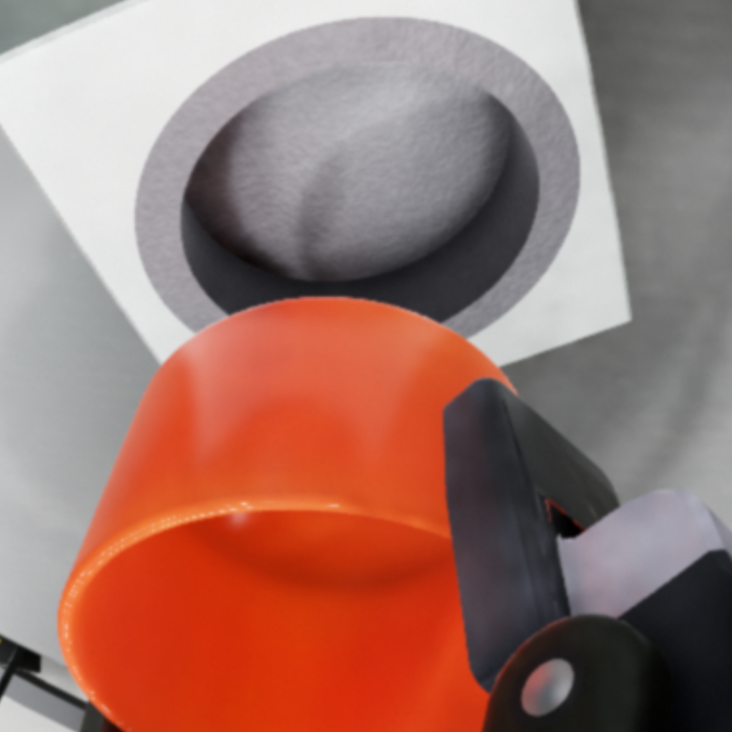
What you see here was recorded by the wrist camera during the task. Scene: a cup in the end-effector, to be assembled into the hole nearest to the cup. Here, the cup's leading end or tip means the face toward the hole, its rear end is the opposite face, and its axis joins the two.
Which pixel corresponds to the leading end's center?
(333, 452)
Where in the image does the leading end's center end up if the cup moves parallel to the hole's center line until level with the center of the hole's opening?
(298, 256)
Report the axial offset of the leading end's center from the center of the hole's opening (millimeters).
38 mm
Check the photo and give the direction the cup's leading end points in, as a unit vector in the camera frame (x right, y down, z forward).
[0.08, -0.51, 0.86]
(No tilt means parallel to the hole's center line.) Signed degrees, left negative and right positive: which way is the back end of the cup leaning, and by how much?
-9°
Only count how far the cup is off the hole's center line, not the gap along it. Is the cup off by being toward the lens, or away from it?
Away from the lens, 4 mm.
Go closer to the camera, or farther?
Closer.
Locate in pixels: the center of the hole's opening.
(364, 220)
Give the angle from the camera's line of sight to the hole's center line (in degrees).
40°
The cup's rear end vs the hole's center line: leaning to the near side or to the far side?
near side
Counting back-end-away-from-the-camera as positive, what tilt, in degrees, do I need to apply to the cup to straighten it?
13 degrees
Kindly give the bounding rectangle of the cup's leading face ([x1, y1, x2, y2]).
[143, 290, 526, 575]
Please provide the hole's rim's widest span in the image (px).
364 px
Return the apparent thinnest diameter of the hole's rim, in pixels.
279 px
